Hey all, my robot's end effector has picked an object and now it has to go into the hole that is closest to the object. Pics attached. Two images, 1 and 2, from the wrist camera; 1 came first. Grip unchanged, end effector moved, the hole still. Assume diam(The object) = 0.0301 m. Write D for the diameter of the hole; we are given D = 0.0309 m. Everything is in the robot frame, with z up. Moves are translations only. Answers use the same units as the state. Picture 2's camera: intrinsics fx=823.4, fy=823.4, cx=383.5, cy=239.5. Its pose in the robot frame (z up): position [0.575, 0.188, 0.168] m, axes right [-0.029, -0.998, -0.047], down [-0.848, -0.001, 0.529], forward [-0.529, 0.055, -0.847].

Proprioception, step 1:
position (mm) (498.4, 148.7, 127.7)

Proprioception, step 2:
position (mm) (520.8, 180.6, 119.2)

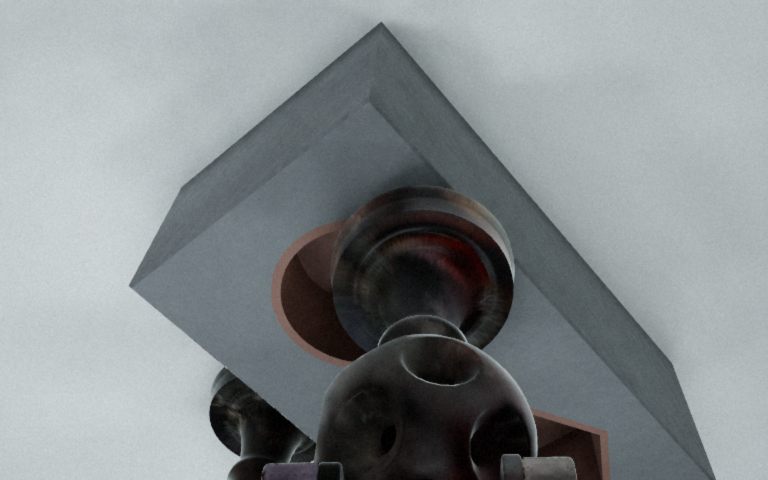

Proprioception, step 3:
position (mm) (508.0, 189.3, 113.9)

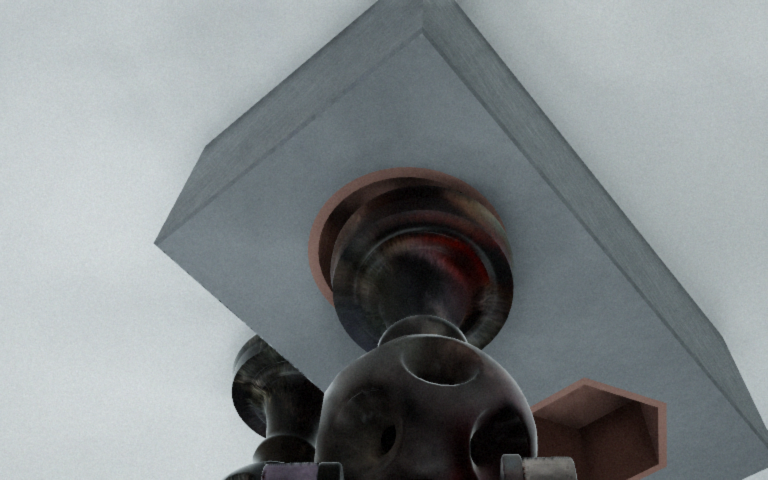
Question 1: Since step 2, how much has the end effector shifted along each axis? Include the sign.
(-12.8, 8.7, -5.3)
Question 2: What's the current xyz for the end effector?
(508.0, 189.3, 113.9)
